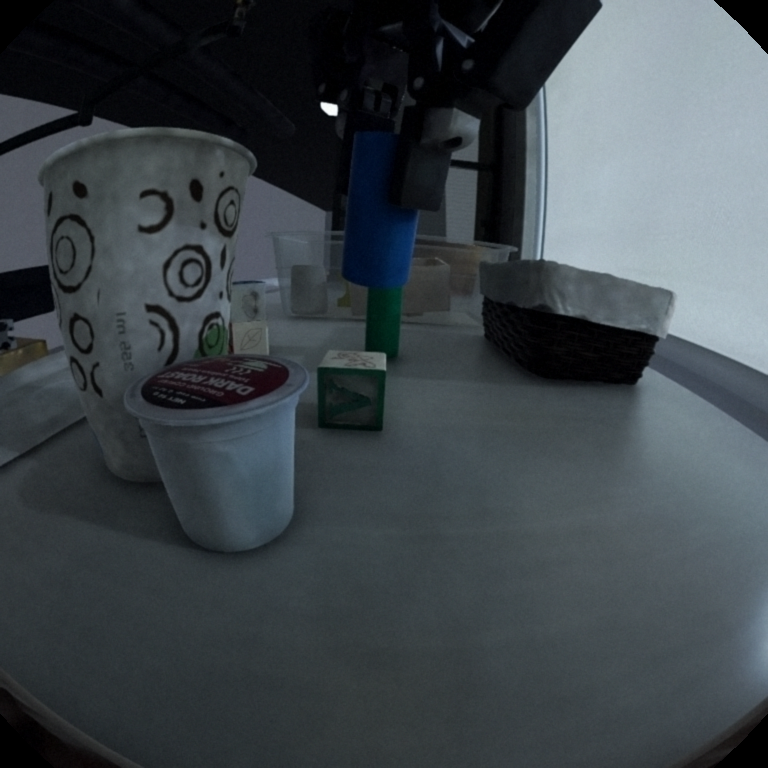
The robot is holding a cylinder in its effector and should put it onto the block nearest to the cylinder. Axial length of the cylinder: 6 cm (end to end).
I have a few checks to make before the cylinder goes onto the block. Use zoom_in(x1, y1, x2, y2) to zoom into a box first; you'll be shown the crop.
zoom_in(190, 60, 600, 470)
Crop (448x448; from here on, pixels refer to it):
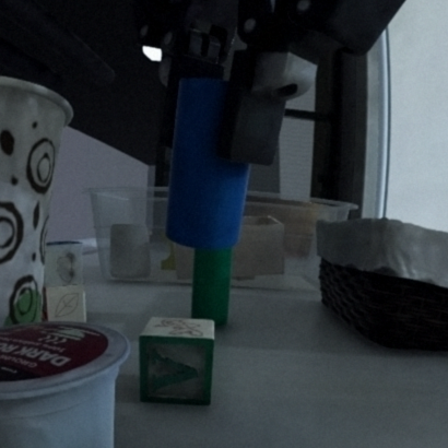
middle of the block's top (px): x=179, y=326
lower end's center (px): x=201, y=236
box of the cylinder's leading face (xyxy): [164, 225, 238, 250]
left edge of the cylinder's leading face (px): x=164, y=233
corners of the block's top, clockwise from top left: x=150, y=316, x=214, y=319, x=214, y=338, x=138, y=334
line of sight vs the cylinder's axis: 71°

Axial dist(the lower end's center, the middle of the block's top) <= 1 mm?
no
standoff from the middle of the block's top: 39 mm
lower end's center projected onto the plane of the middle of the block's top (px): x=196, y=331

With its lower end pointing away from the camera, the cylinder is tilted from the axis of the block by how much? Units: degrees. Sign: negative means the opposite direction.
17

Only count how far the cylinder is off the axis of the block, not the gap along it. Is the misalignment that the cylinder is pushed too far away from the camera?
No

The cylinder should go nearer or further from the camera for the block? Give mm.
Further, 6 mm.
